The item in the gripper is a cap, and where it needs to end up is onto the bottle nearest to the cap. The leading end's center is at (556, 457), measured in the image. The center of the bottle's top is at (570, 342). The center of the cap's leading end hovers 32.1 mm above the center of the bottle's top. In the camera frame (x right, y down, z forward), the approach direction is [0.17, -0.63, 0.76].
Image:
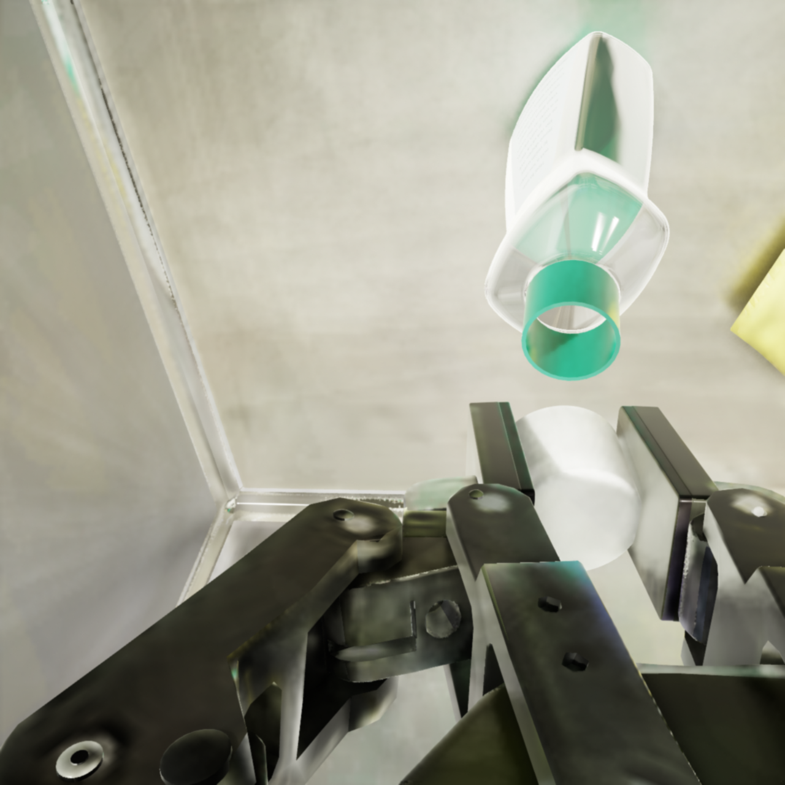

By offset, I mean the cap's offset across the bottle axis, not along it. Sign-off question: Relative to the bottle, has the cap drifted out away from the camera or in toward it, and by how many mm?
Out away from the camera, 3 mm
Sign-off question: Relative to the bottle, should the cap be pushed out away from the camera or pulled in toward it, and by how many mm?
In toward the camera, 3 mm
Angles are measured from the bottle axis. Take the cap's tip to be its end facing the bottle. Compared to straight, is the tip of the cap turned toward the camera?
No
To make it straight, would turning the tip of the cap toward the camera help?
Yes
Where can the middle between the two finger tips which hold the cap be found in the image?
(555, 463)
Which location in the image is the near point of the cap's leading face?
(557, 405)
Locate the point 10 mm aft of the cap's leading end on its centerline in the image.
(566, 491)
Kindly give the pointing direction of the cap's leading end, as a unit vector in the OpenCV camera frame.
[-0.02, -0.54, 0.84]
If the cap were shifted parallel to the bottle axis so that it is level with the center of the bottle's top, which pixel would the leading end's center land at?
(561, 352)
